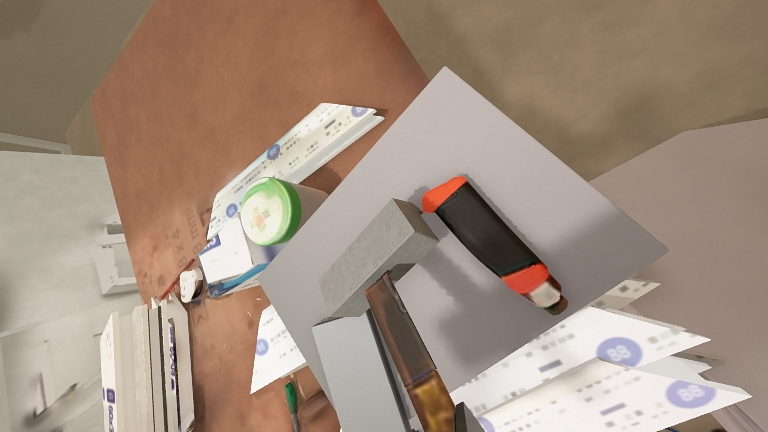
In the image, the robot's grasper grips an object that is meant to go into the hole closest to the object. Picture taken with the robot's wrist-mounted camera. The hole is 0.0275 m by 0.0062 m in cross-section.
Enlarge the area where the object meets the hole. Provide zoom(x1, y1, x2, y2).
zoom(270, 222, 480, 432)
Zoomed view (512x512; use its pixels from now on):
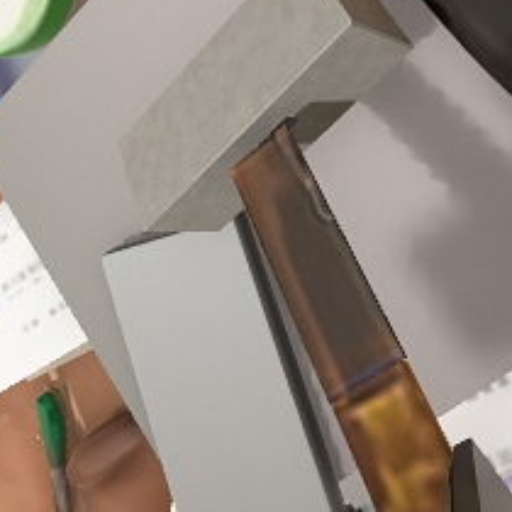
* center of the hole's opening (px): [265, 145]
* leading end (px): [257, 147]
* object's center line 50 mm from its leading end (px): [341, 325]
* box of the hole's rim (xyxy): [231, 116, 300, 172]
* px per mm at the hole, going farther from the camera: 1.5
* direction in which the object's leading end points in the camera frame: [-0.42, -0.71, 0.57]
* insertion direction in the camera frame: [-0.40, -0.65, 0.65]
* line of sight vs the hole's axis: 62.2°
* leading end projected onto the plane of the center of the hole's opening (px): [248, 127]
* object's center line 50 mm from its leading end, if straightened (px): [337, 323]
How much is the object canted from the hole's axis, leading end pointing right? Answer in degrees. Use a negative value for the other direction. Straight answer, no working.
-0.7
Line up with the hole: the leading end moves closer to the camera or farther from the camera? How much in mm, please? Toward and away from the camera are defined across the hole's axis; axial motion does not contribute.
farther, 14.3 mm
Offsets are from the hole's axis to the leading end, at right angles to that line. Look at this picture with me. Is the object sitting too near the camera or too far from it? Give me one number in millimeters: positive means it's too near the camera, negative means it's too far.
+14.3 mm
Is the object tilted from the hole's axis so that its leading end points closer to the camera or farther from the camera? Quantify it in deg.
closer, 5.7°
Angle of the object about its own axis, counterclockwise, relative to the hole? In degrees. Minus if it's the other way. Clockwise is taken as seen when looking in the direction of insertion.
-5.5
